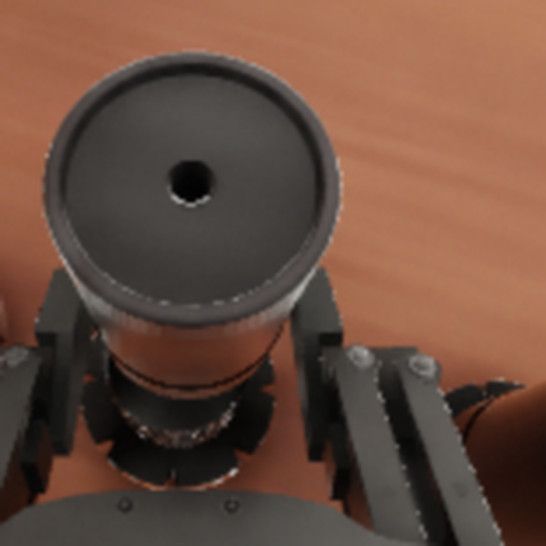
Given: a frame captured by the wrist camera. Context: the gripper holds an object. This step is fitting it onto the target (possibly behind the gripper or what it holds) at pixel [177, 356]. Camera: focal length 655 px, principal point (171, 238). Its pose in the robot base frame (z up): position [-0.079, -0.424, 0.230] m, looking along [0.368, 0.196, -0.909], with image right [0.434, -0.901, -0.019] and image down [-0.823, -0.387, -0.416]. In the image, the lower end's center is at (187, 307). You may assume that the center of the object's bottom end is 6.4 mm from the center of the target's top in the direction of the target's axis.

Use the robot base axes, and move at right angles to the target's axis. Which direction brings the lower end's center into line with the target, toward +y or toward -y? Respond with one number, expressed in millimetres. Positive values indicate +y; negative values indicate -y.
-2.3

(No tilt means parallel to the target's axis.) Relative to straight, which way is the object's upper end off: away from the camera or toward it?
Its upper end is off toward the camera.

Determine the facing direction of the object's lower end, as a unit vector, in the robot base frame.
[0.08, 0.04, -1.00]

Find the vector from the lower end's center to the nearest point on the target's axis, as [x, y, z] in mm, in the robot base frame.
[-10.6, -2.3, 0.0]

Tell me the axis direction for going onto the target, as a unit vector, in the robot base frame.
[0.00, 0.00, -1.00]

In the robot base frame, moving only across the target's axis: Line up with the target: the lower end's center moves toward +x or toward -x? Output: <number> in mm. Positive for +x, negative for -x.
-10.6

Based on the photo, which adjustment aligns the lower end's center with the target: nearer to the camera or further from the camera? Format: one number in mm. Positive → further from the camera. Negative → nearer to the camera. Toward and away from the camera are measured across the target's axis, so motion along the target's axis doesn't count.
-10.5

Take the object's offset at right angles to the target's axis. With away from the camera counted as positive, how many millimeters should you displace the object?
-10.5 mm
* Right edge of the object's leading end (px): (278, 306)
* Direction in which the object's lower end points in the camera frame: [0.02, 0.33, 0.94]
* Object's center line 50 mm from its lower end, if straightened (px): (189, 213)
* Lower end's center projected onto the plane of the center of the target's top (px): (187, 315)
